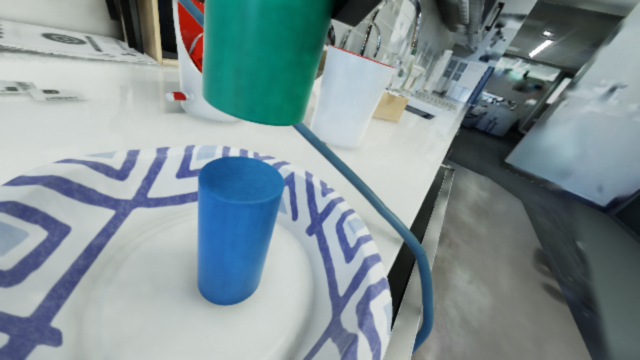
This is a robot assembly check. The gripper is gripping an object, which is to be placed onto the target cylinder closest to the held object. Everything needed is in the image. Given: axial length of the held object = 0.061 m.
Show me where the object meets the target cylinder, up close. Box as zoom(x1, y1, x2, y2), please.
zoom(60, 0, 420, 360)
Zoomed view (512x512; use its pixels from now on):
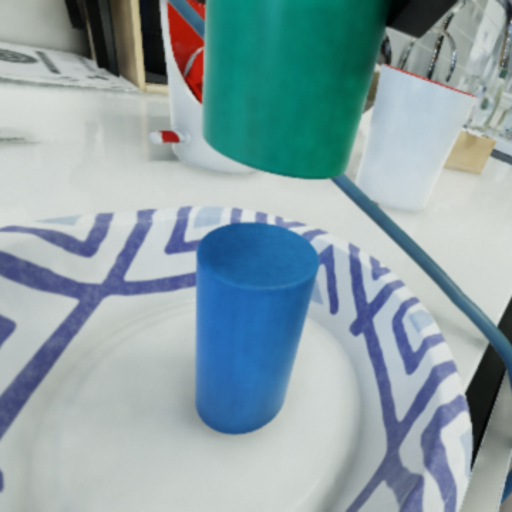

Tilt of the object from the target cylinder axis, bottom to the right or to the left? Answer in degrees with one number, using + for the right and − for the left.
-1

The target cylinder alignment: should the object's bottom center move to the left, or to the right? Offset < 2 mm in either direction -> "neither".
neither

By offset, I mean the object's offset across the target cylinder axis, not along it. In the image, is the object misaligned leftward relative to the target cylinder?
No

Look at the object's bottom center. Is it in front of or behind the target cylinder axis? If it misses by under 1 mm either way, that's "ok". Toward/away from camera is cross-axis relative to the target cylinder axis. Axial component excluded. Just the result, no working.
in front
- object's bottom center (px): [279, 151]
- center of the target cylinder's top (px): [262, 249]
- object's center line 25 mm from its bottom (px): [303, 3]
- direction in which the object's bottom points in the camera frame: [-0.30, 0.82, 0.50]
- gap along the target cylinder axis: 26.0 mm
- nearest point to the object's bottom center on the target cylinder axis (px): [276, 147]
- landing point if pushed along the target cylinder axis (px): [264, 255]
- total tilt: 1°
